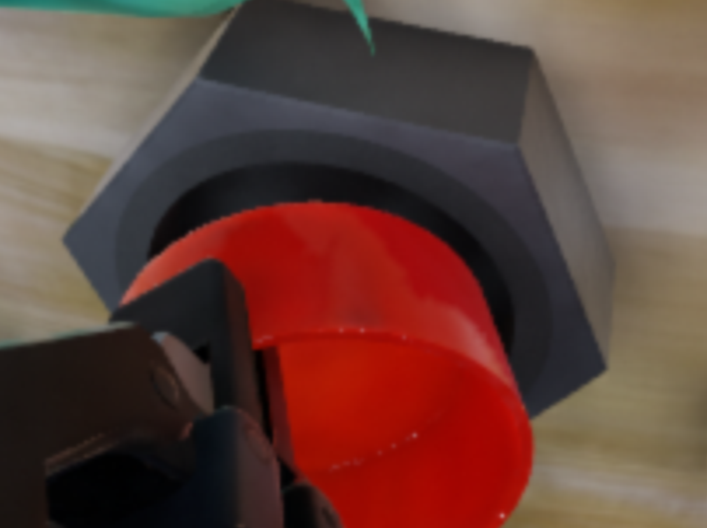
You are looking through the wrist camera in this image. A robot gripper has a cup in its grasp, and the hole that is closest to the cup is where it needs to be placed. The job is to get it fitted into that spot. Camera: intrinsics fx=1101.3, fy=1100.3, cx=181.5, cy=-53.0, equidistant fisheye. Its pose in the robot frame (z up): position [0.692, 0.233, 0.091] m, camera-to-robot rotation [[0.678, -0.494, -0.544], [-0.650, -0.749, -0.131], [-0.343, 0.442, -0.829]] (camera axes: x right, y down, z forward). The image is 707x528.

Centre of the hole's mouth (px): (325, 312)
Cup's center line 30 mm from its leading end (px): (311, 467)
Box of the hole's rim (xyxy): [147, 162, 514, 431]
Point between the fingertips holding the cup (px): (187, 324)
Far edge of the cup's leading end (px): (262, 468)
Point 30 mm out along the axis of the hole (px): (284, 421)
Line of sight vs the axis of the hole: 47°
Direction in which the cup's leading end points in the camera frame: [0.02, -0.38, 0.93]
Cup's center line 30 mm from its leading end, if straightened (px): (251, 471)
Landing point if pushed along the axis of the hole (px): (325, 281)
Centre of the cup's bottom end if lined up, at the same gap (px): (300, 378)
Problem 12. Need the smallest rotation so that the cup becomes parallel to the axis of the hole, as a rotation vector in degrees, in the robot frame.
[-9, -18, 0]
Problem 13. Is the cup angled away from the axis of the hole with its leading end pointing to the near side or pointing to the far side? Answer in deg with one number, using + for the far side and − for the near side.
9
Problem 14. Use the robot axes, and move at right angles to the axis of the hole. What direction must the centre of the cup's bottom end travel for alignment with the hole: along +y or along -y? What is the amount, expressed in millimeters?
-y, 6.8 mm
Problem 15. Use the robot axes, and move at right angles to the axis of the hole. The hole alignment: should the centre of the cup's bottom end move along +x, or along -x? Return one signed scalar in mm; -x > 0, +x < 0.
5.5
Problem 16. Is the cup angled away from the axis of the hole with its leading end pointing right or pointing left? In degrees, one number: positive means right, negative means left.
-18
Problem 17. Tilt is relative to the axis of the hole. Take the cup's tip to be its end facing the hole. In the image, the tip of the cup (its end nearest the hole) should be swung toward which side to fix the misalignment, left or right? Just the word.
right
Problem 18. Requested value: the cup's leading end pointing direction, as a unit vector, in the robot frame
[-0.31, 0.15, -0.94]
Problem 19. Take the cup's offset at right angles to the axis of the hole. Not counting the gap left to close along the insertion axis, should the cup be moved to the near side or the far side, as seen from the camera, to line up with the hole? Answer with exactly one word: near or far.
far
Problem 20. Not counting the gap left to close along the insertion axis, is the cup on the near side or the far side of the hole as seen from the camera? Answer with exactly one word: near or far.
near
